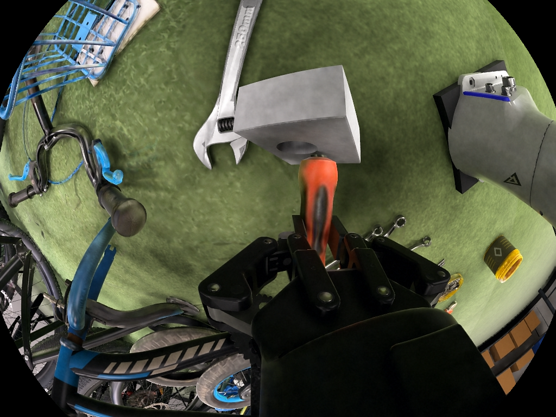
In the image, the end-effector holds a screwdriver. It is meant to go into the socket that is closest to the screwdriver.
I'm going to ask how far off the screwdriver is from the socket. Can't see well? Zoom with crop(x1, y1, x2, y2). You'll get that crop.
crop(190, 110, 390, 310)
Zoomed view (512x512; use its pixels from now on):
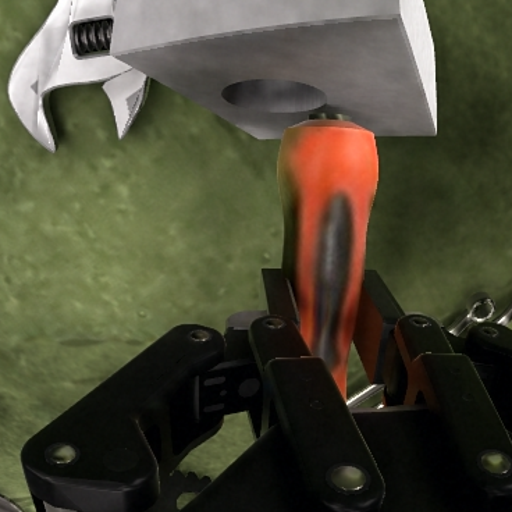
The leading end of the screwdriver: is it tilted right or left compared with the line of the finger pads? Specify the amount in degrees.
0 deg
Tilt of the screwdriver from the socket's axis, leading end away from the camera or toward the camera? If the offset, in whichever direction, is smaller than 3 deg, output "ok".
Toward
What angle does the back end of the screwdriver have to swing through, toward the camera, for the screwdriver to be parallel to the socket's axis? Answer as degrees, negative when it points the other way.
8
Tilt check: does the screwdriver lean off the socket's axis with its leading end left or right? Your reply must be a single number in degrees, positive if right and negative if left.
0
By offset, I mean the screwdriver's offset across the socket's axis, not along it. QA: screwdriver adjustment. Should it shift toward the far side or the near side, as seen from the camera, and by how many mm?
Near side, 3.6 mm
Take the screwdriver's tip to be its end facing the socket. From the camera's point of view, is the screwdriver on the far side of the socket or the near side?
The far side
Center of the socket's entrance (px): (274, 97)
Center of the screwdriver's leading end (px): (329, 116)
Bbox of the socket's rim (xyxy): [221, 79, 327, 112]
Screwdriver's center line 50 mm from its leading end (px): (322, 273)
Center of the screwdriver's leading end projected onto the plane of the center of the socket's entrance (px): (329, 103)
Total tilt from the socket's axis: 8 deg
